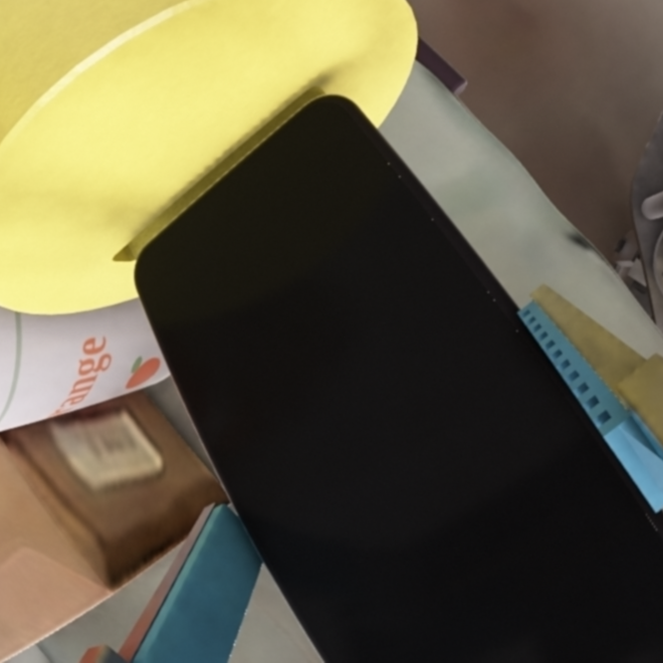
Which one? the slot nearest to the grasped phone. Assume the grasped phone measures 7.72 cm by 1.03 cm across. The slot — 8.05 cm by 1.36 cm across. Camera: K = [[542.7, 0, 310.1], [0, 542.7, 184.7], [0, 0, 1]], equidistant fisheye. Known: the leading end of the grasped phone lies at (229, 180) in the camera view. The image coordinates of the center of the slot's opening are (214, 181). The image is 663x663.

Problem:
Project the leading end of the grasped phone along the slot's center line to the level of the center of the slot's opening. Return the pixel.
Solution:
(218, 163)
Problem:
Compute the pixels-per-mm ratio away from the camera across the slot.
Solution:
1.4
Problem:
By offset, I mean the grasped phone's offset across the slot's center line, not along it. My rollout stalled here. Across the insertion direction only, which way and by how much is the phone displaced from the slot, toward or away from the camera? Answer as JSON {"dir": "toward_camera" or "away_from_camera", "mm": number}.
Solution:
{"dir": "toward_camera", "mm": 9}
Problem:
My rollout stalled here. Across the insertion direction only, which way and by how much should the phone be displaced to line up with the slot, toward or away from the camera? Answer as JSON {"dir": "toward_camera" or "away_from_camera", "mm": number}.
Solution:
{"dir": "away_from_camera", "mm": 9}
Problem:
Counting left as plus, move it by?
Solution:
4 mm
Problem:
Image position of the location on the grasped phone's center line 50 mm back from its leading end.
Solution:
(320, 338)
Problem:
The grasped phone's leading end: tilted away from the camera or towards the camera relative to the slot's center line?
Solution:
away
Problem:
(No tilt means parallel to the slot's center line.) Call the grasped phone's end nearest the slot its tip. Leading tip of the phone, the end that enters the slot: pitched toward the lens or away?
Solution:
Away
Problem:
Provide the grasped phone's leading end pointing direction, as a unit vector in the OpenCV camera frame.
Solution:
[-0.48, -0.71, 0.52]
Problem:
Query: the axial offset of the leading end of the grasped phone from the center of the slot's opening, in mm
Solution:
6 mm
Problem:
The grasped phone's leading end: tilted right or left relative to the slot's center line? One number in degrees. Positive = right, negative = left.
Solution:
3
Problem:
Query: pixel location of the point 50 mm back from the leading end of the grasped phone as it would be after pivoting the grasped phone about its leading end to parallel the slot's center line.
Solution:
(335, 339)
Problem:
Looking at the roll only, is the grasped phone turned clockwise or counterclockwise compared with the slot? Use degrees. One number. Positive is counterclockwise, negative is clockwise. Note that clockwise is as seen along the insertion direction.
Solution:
0
